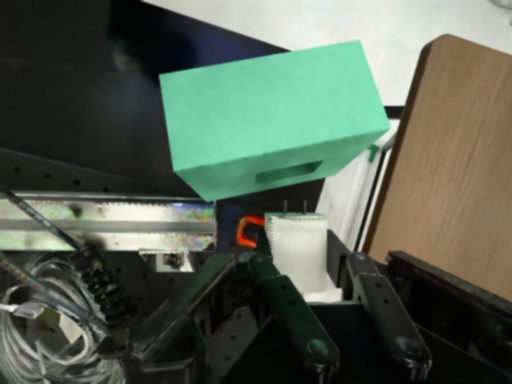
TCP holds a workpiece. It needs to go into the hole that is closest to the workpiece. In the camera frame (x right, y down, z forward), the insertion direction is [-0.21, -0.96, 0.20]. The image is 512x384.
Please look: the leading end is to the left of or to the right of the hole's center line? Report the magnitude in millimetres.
0.3 mm right
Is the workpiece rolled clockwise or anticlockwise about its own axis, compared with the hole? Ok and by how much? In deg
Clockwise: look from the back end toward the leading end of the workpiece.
1 degree clockwise
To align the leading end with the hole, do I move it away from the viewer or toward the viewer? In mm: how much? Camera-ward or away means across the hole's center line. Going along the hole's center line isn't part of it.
Hard to tell from this view: probably between 13.0 mm toward and 2.0 mm toward. A closer look or another angle would help.
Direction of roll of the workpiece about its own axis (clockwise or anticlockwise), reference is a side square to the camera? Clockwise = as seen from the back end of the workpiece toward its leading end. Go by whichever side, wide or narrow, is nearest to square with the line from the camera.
Clockwise
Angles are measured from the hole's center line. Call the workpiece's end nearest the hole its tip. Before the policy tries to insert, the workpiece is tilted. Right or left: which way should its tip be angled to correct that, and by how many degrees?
Left, 14 degrees
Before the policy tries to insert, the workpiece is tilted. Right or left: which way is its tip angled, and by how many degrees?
Right, 14 degrees
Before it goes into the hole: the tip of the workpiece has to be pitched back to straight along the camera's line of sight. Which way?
Away from the lens
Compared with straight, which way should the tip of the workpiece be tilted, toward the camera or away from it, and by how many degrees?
Away from the camera, 10°
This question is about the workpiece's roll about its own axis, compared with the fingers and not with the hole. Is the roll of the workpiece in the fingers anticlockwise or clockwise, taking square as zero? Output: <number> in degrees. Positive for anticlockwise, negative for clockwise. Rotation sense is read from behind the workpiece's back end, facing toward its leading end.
0
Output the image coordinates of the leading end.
(294, 200)
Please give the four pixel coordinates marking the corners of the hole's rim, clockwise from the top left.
(255, 173), (325, 159), (313, 172), (255, 184)
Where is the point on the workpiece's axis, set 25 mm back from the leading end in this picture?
(294, 238)
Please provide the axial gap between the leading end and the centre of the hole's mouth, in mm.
17.3
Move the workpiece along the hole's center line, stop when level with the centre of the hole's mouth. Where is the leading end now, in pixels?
(288, 175)
